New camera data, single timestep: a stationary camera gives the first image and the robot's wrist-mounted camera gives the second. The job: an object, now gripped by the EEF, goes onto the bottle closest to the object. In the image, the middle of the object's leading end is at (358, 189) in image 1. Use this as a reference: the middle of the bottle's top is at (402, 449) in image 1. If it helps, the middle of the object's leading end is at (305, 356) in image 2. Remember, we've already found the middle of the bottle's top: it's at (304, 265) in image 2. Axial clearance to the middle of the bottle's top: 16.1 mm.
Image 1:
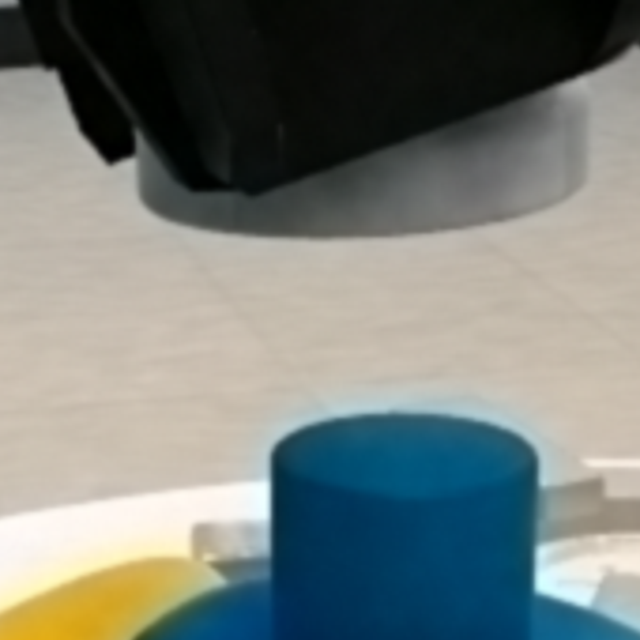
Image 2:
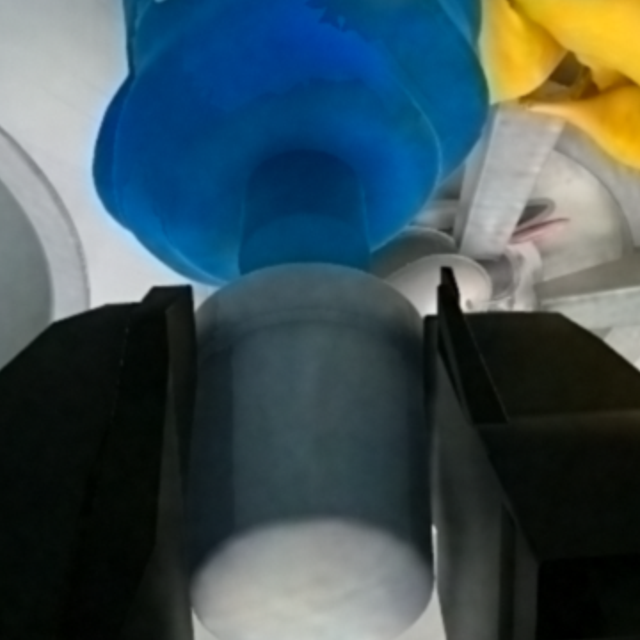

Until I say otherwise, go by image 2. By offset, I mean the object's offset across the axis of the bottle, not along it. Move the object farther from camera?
Yes

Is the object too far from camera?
No
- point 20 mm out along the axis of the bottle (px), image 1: (403, 116)
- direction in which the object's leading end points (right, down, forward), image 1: [0.10, 0.95, 0.31]
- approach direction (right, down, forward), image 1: [0.09, 0.95, 0.31]
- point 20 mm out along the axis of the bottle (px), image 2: (308, 407)
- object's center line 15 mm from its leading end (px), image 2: (309, 491)
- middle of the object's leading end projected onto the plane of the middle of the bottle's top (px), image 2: (302, 247)
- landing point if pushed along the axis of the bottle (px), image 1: (359, 455)
